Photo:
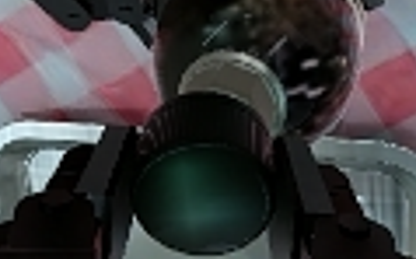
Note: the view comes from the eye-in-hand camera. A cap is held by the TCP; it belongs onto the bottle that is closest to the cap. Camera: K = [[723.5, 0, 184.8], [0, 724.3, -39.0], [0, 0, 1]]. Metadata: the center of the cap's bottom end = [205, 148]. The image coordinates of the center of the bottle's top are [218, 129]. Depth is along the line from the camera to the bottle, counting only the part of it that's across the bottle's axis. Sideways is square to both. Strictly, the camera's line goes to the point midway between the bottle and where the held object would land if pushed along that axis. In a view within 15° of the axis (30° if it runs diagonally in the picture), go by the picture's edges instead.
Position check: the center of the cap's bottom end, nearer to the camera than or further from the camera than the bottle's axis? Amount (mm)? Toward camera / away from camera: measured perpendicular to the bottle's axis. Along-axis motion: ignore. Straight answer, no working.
Nearer, 3.4 mm
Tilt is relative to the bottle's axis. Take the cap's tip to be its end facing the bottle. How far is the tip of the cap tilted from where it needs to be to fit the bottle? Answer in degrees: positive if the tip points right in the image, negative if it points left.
-14°
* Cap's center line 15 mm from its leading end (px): [202, 195]
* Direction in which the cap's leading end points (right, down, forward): [0.06, -0.37, 0.93]
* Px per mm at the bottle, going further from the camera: 3.7
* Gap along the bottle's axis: 16.8 mm
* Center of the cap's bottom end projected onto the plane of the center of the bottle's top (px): [221, 116]
